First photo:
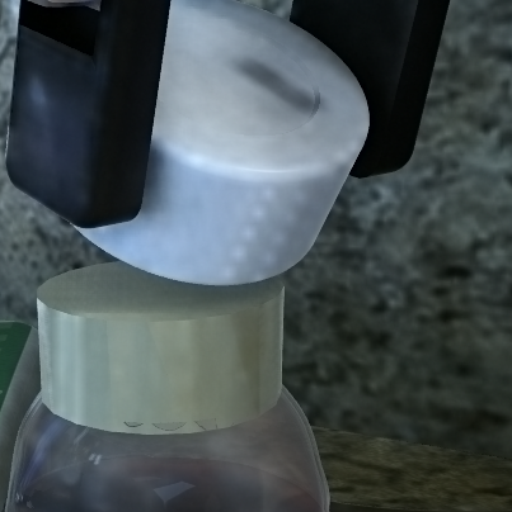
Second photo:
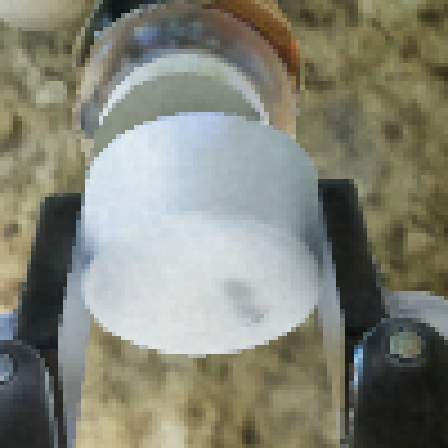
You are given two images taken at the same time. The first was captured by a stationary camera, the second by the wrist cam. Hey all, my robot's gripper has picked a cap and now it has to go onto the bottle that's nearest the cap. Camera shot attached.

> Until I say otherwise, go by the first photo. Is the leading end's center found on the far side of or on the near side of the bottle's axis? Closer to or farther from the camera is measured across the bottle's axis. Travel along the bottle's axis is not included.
far side
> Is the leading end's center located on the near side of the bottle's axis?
no
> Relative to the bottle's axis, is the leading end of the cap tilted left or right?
left
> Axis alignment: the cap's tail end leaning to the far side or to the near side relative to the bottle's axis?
near side
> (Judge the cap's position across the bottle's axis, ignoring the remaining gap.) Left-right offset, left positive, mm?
-3.3 mm
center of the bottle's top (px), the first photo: (156, 286)
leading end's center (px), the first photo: (178, 183)
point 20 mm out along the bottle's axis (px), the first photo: (154, 149)
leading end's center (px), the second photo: (203, 191)
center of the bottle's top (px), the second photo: (181, 165)
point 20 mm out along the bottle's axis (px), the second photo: (179, 203)
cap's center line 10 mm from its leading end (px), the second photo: (202, 241)
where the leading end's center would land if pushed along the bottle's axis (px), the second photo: (203, 164)
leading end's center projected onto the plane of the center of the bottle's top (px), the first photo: (179, 281)
